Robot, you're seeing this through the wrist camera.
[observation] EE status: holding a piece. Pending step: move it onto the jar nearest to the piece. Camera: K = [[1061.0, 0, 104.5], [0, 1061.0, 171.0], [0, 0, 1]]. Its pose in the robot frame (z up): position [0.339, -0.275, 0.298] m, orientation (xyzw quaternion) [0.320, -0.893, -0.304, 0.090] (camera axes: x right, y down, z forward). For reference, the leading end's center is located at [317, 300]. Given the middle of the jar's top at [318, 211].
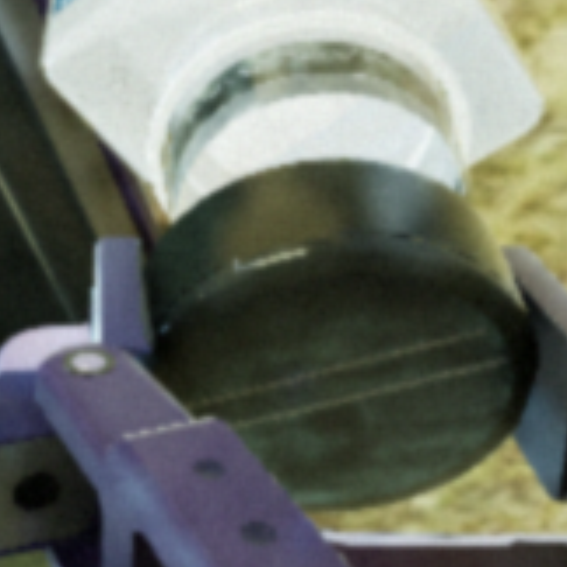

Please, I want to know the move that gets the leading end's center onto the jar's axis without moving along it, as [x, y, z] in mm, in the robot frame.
[0.2, -3.6, 0.0]

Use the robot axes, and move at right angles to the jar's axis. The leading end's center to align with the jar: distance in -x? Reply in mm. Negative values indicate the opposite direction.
0

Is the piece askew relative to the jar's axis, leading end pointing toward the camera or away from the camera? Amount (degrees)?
1° toward

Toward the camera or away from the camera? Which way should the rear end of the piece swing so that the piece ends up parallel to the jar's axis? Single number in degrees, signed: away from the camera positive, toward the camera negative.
-1

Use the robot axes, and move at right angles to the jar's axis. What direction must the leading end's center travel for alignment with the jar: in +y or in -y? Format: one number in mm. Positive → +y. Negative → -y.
-4

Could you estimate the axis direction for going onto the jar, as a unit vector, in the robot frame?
[0.00, 0.00, -1.00]

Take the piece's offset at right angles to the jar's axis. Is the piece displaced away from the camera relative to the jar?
Yes

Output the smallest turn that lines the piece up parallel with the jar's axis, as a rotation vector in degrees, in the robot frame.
[0, 1, 0]

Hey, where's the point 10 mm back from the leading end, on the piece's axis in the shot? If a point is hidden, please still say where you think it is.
[327, 348]

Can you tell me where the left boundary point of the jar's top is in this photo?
[171, 237]

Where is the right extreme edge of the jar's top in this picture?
[473, 184]

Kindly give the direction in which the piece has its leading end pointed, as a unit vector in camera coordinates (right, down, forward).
[0.02, -0.61, 0.80]

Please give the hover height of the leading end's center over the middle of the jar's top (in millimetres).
18

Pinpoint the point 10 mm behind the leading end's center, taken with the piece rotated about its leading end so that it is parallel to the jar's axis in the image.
[326, 348]

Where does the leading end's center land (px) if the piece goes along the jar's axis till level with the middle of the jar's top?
[303, 224]
